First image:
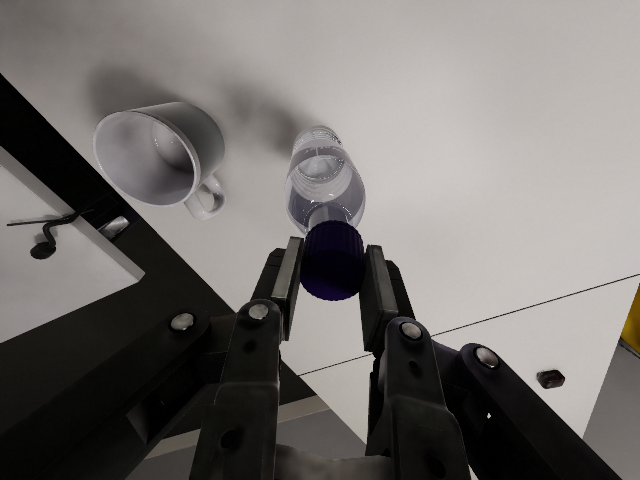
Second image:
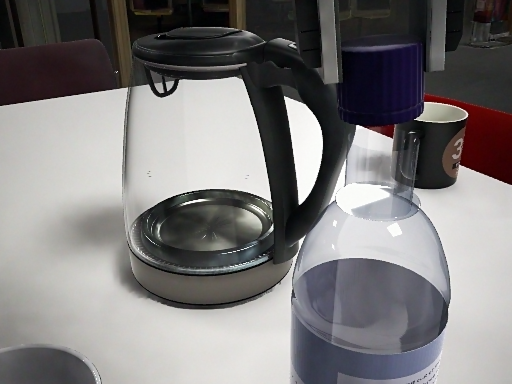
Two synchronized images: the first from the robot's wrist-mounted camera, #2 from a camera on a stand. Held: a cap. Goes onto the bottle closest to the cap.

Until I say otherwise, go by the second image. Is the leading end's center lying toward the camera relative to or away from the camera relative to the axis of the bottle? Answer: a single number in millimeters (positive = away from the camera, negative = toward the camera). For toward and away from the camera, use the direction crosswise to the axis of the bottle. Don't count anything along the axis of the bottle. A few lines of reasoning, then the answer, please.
The second image: leading end at [380, 113], bottle at [377, 198]
The first image: leading end at [333, 245], bottle at [328, 225]
Let g be the gap along the axis, d the offset away from the second image's camera, and s the offset to the right in the second image
s ≈ -1.9 mm
In the second image it looks 30.2 mm out along the axis: 0.9 g + 0.43 d = 30.2
In the first image it looks 10.3 mm out along the axis: 0.5 g - 0.76 d + 0.42 s = 10.3
Solving: g = 30.8 mm, d = 5.7 mm
Answer: 5.7
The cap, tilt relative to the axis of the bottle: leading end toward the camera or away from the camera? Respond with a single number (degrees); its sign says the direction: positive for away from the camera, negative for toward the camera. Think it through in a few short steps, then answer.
If it were straight, the cap would be seen about 73° from end-on
It's seen about 72° from end-on
Its rear end leans 73 - 72 = 1° toward the camera, so its leading end points away from the camera
Answer: 1
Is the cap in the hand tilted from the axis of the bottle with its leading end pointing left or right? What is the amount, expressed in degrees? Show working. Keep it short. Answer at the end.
Leading end at [380, 113]
20 mm back along its center line: [378, 56]
If it were straight, that would be at [385, 56]
The difference has a component of 6.4 px left
At about 3.02 px/mm, that's 6.4 / 3.02 = 2.1 mm
Its rear end leans asin(2.1 / 20) = 6° that way, so its leading end points right
Answer: right, 6°
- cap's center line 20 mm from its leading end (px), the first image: [332, 270]
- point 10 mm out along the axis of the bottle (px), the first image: [329, 233]
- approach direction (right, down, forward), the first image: [-0.04, -0.55, 0.84]
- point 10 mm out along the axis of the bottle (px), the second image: [379, 173]
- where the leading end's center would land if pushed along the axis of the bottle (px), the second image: [372, 191]
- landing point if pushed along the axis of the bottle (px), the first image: [329, 216]
